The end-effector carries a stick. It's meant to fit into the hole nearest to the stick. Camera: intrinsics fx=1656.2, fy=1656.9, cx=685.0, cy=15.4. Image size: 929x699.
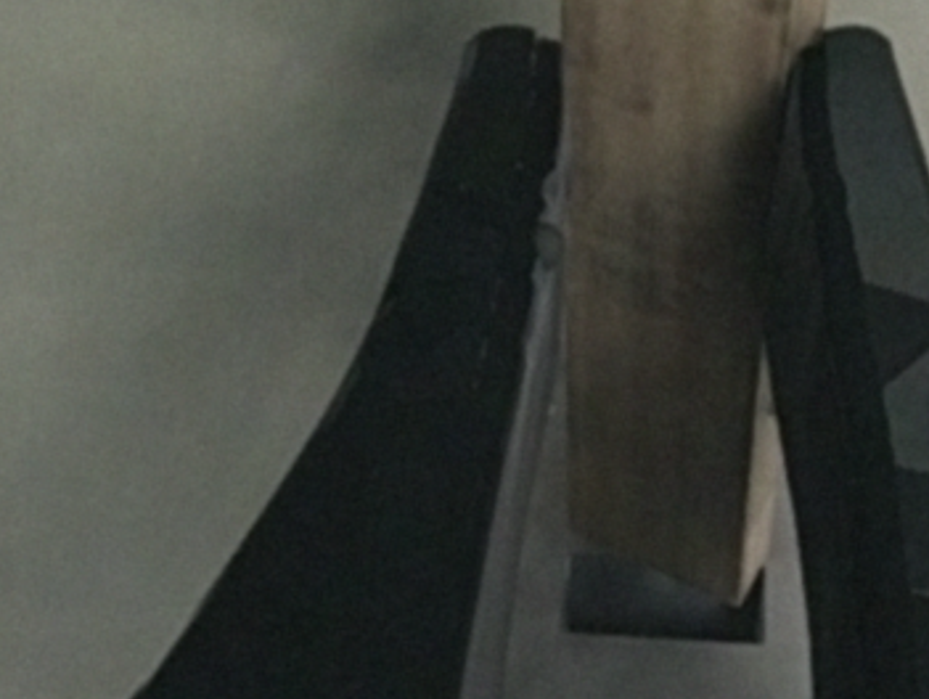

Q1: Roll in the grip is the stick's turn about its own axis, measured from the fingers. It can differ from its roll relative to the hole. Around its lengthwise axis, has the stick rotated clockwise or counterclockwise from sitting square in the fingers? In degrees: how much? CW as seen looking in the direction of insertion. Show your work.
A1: Across its leading end, its midline runs from (584, 505) to (754, 579)
Square in the fingers, that would run from (573, 539) to (762, 544)
So it's rolled about 25° clockwise
Answer: Clockwise, 25 degrees
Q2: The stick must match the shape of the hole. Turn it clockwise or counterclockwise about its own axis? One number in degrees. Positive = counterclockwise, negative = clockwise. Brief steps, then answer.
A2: Across its leading end, its midline runs from (584, 505) to (754, 579)
Matched to the hole, that would run from (573, 536) to (762, 546)
So it's rolled about 23° clockwise
Answer: 23
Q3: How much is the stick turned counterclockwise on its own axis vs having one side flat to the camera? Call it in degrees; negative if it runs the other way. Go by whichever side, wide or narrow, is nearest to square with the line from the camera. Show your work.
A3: Across its leading end, its midline runs from (584, 505) to (754, 579)
Square to the camera, that would run from (573, 536) to (762, 546)
So it's rolled about 24° clockwise
Answer: -24
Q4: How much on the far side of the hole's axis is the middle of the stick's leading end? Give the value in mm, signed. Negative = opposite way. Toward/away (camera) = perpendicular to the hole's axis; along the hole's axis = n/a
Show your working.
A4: Leading end at (668, 541), hole at (664, 597)
Gap along the axis ≈ 6.4 mm
Pushed straight in, it lands at (665, 583)
Its miss has a component of 14.2 px away from the camera
Scale that way ≈ 9.09 px/mm
Offset = 14.2 / 9.09 = 1.6 mm
Answer: 1.6
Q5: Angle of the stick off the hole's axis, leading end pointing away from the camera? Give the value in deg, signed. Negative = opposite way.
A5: 1
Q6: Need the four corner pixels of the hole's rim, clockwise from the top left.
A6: (568, 552), (765, 565), (765, 645), (559, 632)
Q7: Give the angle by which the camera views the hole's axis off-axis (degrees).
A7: 35 degrees
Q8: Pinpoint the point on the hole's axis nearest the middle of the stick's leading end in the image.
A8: (667, 555)
